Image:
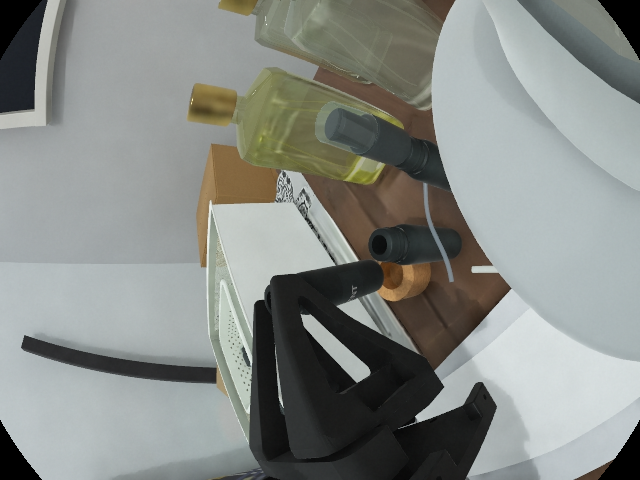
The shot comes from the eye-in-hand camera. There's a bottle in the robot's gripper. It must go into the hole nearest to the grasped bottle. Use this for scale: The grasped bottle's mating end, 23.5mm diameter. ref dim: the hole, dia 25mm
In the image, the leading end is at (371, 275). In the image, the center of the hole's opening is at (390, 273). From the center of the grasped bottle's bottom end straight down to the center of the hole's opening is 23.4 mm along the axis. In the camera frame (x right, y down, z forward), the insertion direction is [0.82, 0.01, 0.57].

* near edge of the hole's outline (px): (403, 271)
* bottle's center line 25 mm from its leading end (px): (348, 281)
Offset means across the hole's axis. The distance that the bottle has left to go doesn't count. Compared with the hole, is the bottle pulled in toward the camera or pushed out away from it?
Pulled in
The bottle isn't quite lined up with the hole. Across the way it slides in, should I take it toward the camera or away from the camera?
away
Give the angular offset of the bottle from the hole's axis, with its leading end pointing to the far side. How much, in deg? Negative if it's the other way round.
+7
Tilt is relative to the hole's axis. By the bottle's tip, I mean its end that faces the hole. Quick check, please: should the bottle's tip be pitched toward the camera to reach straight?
Yes
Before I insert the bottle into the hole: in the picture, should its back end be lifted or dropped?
Lifted
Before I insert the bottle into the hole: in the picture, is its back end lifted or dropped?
Dropped
